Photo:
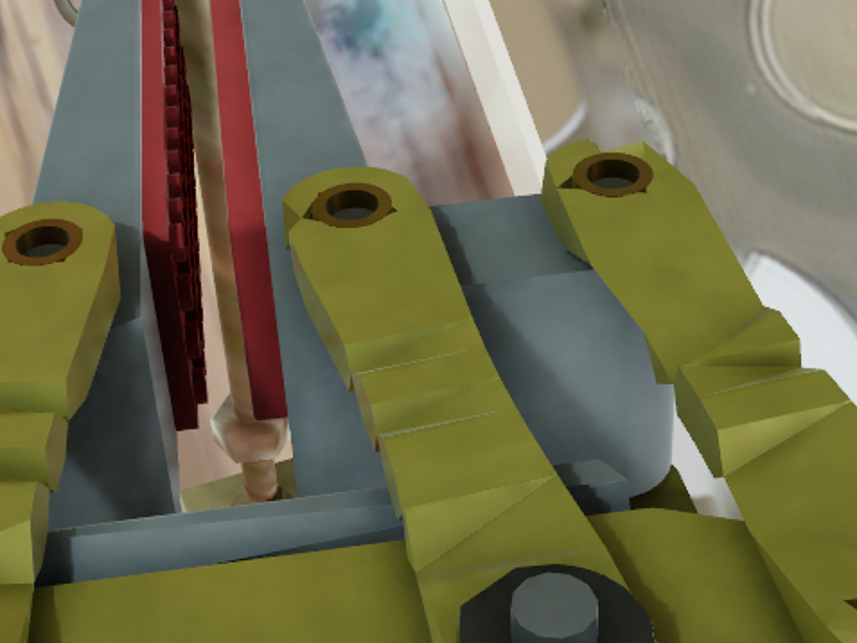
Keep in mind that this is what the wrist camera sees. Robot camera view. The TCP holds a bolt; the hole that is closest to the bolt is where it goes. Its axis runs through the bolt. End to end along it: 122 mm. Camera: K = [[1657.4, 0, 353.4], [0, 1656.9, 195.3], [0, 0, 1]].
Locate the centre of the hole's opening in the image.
(262, 514)
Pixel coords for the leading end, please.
(261, 489)
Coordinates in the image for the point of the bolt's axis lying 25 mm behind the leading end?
(242, 354)
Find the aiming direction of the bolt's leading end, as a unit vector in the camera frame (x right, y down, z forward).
[0.06, 0.80, 0.60]
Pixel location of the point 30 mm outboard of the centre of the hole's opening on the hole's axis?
(233, 336)
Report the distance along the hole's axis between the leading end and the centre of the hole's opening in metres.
0.001 m
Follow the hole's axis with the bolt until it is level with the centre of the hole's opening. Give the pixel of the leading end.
(262, 497)
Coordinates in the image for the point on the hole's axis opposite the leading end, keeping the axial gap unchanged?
(261, 506)
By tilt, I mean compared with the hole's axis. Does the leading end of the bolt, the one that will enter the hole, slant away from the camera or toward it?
away
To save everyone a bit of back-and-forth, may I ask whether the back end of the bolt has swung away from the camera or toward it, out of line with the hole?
Toward
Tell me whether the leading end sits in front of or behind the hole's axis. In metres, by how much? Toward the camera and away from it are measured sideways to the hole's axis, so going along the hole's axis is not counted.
Behind, 0.003 m
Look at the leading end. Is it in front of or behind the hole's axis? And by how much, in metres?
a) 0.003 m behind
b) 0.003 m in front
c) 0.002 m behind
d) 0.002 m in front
a
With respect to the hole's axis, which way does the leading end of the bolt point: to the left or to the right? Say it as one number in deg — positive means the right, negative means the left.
-1
